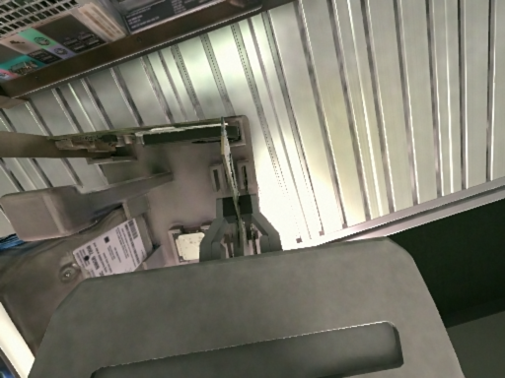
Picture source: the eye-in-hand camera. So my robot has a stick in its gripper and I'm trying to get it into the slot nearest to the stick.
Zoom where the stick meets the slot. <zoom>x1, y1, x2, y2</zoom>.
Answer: <zoom>180, 140, 310, 270</zoom>
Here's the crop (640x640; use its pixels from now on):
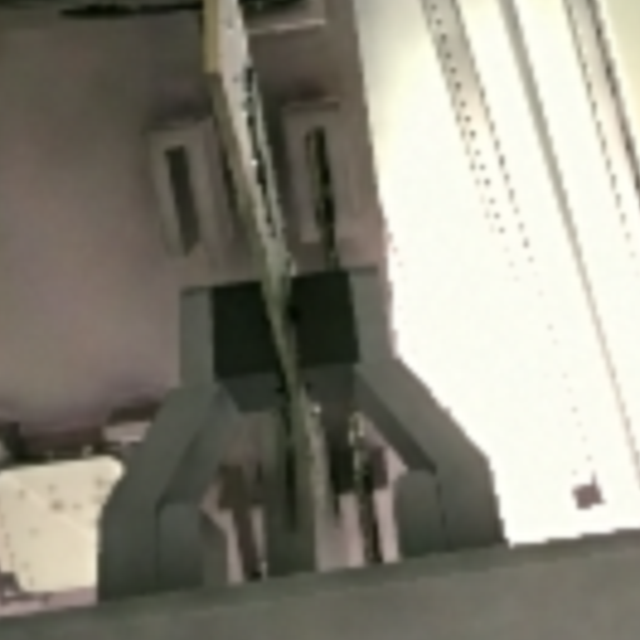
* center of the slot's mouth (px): x=285, y=467
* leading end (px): x=317, y=446
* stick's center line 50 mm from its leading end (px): x=296, y=351
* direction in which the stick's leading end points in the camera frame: [0.04, 0.57, 0.82]
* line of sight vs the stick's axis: 21°
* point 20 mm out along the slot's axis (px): x=271, y=427
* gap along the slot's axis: 5.2 mm
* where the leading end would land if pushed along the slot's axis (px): x=320, y=456
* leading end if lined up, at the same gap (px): x=282, y=457
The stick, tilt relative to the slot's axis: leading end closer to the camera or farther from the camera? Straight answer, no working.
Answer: farther
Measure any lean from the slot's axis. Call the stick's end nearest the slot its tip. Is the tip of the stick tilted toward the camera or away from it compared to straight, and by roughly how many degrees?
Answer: Away from the camera, 7°
